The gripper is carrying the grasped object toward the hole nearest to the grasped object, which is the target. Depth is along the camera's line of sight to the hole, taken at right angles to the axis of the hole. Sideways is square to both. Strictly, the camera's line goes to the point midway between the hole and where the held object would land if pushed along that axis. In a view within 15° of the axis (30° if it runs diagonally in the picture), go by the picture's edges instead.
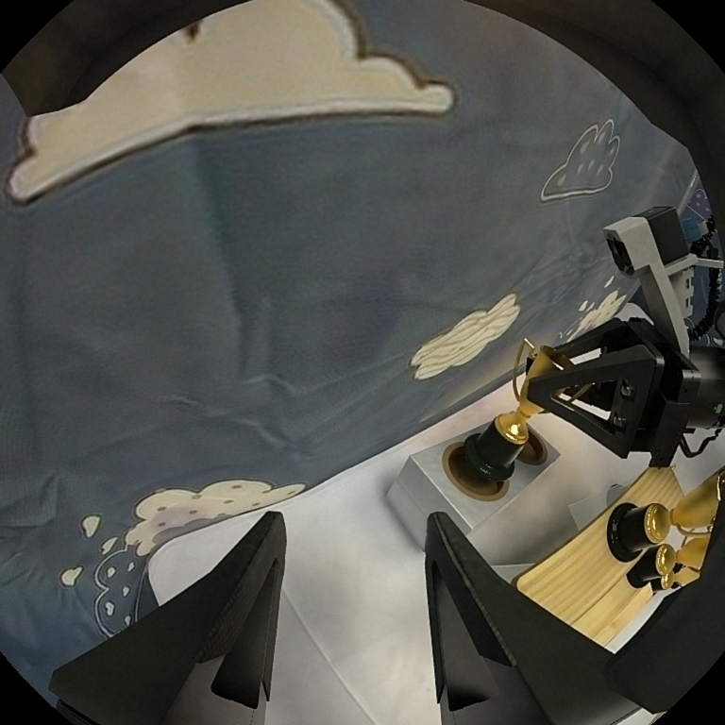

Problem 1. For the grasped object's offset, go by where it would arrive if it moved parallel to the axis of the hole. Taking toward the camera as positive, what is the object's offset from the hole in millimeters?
-4 mm

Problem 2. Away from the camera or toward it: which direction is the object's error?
Away from the camera.

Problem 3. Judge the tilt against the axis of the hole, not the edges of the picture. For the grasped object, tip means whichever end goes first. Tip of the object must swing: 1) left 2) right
2

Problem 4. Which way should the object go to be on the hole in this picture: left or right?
left

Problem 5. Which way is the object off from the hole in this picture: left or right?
right
